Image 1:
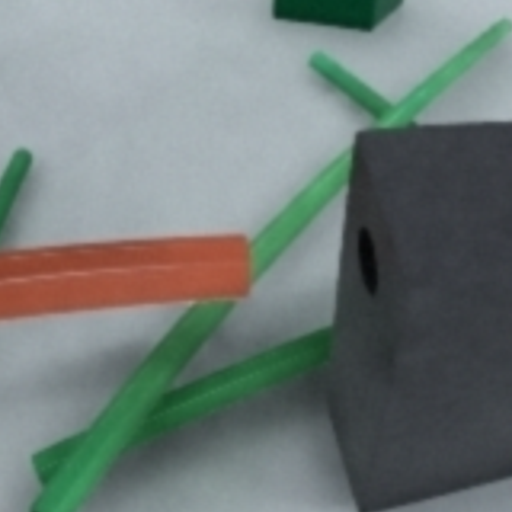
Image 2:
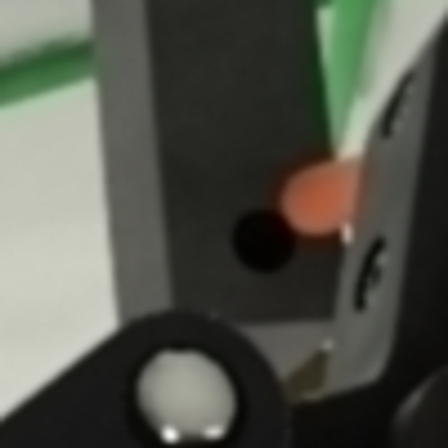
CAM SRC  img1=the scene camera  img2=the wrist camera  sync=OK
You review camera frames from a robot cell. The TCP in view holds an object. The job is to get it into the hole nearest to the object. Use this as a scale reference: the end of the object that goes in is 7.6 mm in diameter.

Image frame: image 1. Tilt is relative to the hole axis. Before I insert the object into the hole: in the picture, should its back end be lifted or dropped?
Dropped
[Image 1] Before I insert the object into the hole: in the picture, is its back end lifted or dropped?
Lifted
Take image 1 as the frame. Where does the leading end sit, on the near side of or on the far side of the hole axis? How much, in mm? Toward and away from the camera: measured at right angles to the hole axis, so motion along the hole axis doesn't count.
far side, 2.6 mm
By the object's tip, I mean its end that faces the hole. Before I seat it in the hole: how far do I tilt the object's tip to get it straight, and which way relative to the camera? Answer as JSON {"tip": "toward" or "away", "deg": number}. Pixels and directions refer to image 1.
{"tip": "toward", "deg": 10}
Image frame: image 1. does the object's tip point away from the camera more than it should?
yes
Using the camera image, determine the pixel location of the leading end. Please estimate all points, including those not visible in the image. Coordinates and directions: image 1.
[244, 266]
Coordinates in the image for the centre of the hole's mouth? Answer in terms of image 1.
[367, 261]
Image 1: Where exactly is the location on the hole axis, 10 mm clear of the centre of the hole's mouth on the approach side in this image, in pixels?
[284, 274]
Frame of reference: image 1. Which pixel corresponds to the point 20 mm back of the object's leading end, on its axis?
[74, 279]
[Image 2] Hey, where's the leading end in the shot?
[313, 201]
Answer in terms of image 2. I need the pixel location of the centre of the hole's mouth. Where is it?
[263, 241]
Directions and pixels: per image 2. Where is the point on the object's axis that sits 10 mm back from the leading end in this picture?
[336, 195]
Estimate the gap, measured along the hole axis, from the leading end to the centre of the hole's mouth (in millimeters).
14.3 mm
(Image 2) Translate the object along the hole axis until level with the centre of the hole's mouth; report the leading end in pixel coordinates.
[285, 232]
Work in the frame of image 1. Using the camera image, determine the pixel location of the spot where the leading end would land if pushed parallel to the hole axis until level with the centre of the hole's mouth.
[360, 247]
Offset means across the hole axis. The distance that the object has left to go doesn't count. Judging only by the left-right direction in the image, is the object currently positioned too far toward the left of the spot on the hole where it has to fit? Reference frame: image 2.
No
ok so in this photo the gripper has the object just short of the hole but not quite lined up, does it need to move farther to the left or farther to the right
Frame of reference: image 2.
farther to the left
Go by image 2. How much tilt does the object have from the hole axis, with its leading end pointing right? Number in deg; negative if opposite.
-2
